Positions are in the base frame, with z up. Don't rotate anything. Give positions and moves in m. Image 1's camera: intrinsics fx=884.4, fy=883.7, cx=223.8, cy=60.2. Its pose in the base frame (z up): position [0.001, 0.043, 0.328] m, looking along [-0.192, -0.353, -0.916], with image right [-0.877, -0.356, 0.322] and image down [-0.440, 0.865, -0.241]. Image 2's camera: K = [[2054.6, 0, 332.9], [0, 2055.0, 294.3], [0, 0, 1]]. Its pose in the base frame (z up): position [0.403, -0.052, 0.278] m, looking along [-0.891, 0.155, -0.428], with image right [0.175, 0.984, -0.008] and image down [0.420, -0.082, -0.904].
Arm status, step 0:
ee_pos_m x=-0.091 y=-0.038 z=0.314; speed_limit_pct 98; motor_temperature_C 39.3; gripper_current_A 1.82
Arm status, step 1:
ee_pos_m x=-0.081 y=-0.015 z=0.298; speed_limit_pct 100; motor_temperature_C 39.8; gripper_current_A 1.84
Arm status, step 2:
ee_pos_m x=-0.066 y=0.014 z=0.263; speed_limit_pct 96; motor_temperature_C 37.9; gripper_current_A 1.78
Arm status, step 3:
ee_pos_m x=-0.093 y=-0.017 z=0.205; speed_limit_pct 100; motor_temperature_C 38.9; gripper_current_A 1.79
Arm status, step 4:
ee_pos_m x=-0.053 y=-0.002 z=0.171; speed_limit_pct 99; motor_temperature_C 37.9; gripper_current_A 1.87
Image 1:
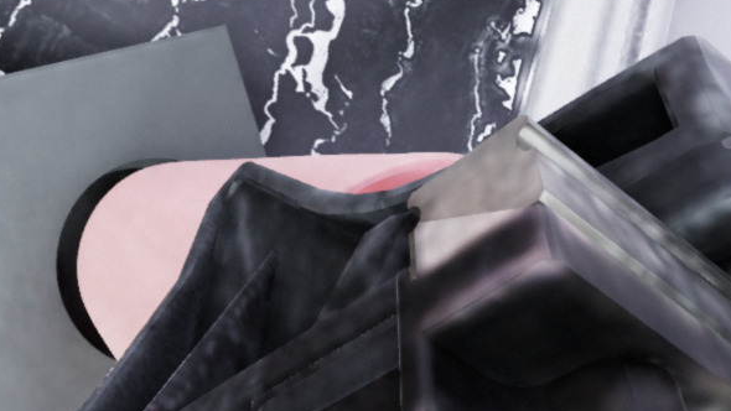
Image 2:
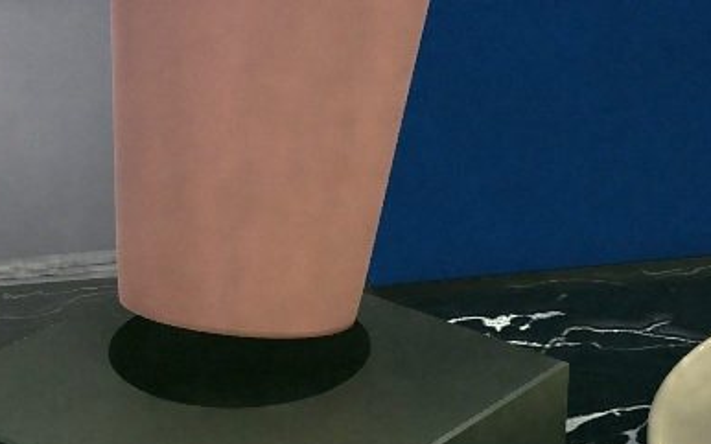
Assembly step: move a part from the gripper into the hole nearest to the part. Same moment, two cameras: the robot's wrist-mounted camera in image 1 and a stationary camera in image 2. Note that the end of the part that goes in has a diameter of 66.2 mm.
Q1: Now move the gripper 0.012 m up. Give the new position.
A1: x=-0.053 y=-0.002 z=0.183
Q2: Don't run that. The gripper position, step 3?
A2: x=-0.093 y=-0.017 z=0.205
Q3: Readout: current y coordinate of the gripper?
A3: -0.002 m
